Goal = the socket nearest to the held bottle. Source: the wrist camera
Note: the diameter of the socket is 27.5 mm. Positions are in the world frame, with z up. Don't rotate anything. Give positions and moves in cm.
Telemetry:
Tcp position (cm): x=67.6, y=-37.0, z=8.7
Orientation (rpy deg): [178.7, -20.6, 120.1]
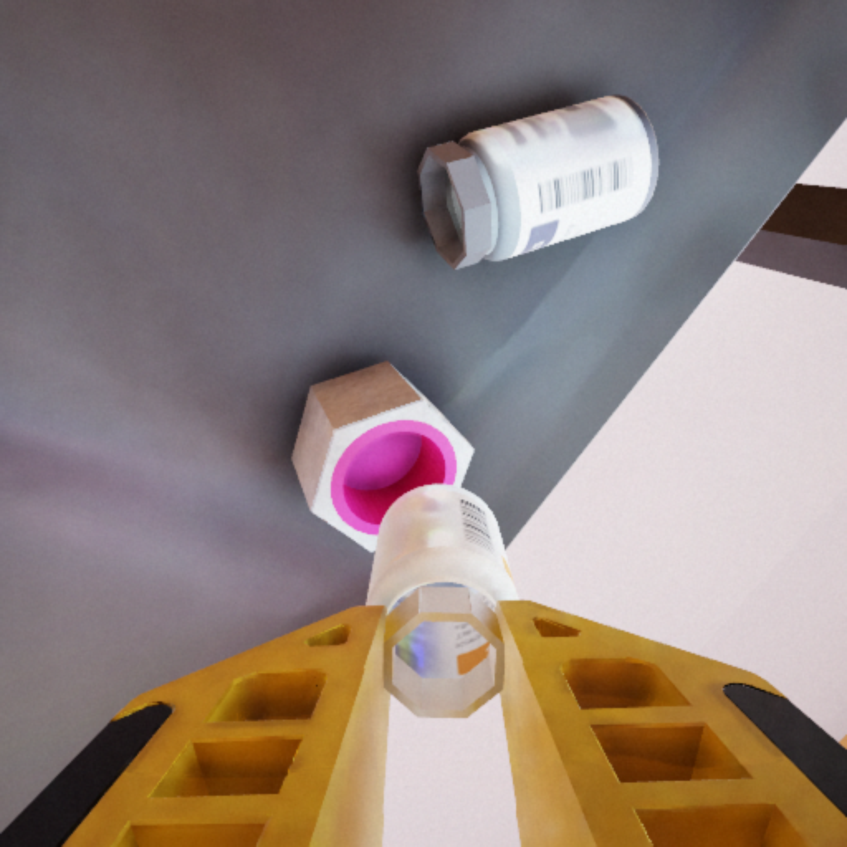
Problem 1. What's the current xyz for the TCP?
x=67.6, y=-37.0, z=8.7
